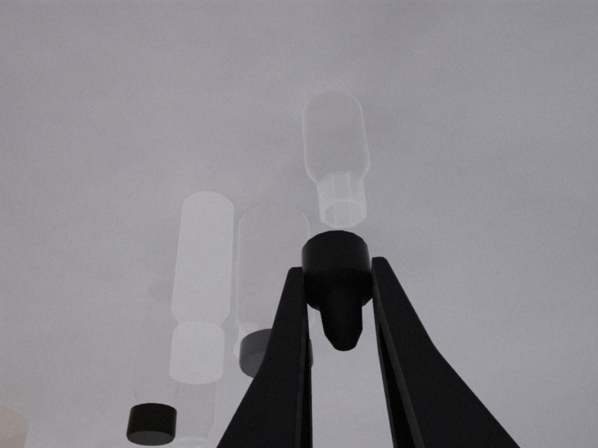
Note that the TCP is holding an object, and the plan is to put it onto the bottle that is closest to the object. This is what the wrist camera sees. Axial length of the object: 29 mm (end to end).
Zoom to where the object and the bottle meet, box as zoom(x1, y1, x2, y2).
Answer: zoom(190, 180, 410, 400)
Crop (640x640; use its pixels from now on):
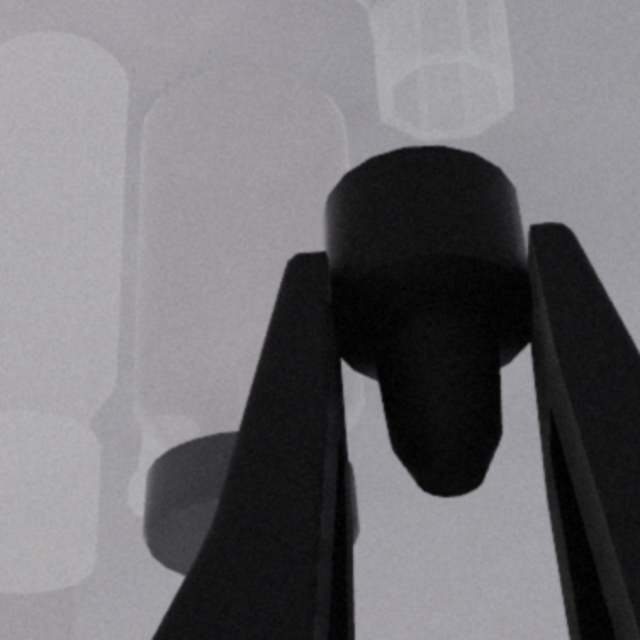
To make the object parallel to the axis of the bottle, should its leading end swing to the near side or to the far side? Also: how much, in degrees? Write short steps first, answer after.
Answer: Leading end at (421, 215)
20 mm back along its center line: (437, 387)
If it were straight, that would be at (439, 405)
The difference has a component of 16.5 px to the near side
At about 5.77 px/mm, that's 16.5 / 5.77 = 2.9 mm
Its back end leans asin(2.9 / 20) = 8° that way, so its leading end points to the far side
Answer: Near side, 8°
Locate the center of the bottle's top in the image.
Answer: (445, 98)
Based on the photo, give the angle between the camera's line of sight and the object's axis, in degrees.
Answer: 47°
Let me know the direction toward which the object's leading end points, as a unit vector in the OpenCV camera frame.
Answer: [-0.02, -0.69, 0.73]
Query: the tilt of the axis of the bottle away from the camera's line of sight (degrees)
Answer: 51°
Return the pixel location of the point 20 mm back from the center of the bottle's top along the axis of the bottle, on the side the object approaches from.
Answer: (464, 270)
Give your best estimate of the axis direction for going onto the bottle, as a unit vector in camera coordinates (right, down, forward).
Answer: [-0.04, -0.78, 0.62]
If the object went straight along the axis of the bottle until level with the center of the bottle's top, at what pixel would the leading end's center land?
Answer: (410, 104)
